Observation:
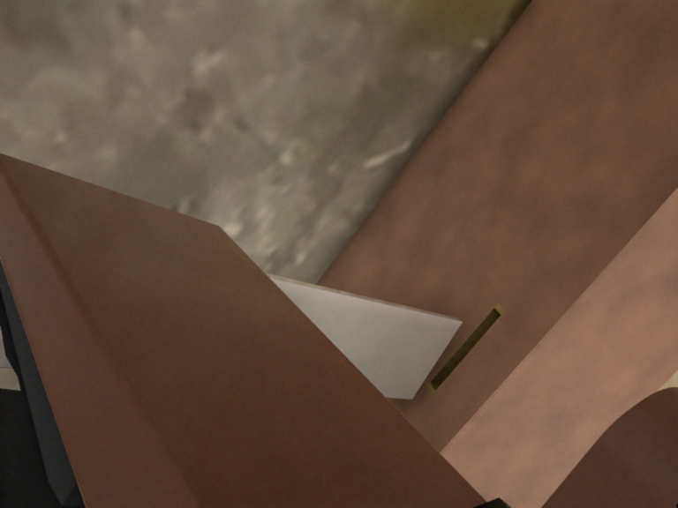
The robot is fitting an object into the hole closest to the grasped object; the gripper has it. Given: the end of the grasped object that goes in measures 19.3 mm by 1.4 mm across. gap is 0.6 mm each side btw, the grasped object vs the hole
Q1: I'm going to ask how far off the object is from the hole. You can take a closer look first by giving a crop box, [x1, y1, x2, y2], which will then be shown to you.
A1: [270, 188, 590, 508]
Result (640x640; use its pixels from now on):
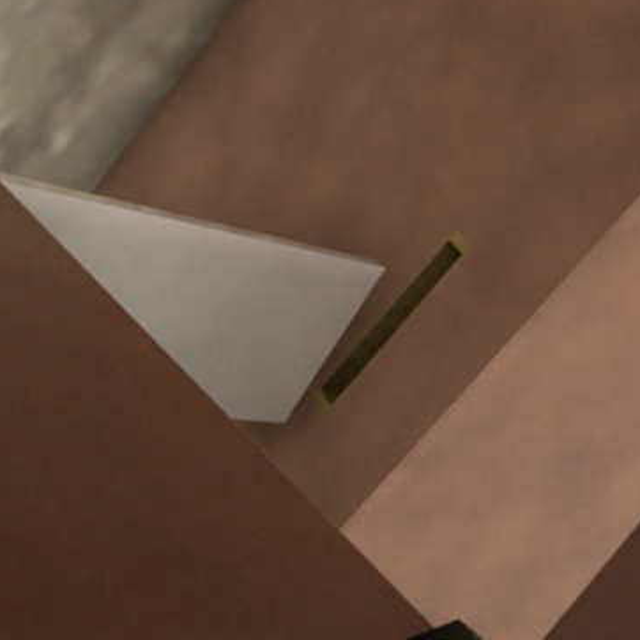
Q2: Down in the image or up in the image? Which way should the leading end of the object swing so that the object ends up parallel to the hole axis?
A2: Down
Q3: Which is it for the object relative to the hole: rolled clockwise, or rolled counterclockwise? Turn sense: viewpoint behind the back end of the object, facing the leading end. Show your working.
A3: Across its leading end, its midline runs from (281, 418) to (383, 266)
Matched to the hole, that would run from (274, 411) to (389, 272)
So it's rolled about 6° counterclockwise
Final answer: Counterclockwise
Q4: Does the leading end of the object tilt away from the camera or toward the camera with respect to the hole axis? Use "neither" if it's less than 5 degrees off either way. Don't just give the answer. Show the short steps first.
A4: Leading end at (331, 343)
30 mm back along its center line: (125, 304)
If it were straight, that would be at (94, 241)
The difference has a component of 44.7 px toward the camera
At about 7.13 px/mm, that's 44.7 / 7.13 = 6.3 mm
Its back end leans asin(6.3 / 30) = 12° that way, so its leading end points away from the camera
Final answer: Away
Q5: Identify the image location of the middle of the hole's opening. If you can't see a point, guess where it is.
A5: (389, 323)
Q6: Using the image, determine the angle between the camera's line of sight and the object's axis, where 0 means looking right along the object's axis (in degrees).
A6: 34 degrees
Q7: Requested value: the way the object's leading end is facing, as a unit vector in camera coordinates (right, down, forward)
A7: [0.65, 0.21, 0.73]
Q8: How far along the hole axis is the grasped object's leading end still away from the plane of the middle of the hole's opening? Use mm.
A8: 7.0 mm
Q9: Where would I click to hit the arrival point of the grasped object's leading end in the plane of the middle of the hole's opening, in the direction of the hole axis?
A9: (378, 363)
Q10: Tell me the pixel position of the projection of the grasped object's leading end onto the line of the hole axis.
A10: (342, 302)
